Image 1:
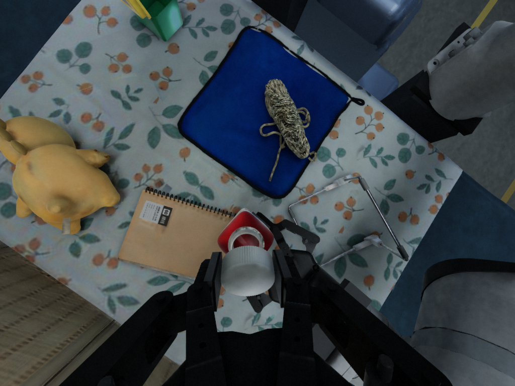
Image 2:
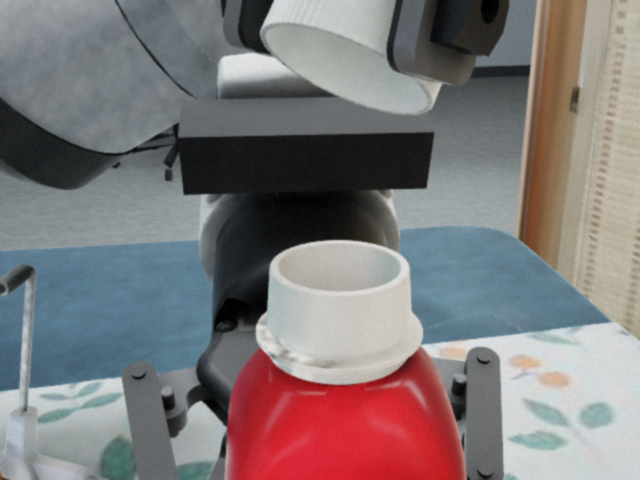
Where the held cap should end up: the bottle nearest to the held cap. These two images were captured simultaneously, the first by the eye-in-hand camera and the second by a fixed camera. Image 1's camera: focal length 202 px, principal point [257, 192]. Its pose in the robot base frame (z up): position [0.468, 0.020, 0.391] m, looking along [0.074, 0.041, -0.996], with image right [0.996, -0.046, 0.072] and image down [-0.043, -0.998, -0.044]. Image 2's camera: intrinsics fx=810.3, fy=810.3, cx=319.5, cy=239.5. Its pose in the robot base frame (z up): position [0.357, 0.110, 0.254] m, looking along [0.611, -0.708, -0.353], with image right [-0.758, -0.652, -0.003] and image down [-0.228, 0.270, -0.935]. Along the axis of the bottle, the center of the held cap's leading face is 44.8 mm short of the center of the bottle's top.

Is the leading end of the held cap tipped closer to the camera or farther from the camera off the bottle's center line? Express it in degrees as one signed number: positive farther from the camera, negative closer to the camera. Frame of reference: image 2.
-28
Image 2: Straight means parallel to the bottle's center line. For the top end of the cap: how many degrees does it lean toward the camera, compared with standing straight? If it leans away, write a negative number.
-28°
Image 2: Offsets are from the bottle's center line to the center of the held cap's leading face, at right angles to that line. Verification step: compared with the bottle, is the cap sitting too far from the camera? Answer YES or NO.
YES
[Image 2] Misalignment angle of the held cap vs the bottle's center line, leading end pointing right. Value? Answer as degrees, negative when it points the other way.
-22
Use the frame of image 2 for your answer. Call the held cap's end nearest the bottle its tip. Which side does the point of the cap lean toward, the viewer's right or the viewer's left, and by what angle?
The viewer's left, 22°
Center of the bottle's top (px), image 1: [246, 248]
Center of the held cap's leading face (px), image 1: [247, 263]
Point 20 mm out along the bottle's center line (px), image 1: [246, 253]
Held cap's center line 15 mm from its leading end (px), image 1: [248, 279]
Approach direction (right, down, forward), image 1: [-0.07, 0.04, 1.00]
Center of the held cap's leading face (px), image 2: [345, 72]
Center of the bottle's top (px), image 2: [339, 264]
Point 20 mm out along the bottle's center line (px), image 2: [340, 183]
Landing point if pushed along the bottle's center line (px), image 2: [343, 262]
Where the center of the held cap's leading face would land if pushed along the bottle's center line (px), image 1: [246, 249]
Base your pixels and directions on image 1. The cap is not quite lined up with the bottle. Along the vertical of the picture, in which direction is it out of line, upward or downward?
Downward
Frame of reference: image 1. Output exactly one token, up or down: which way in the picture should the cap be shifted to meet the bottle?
up
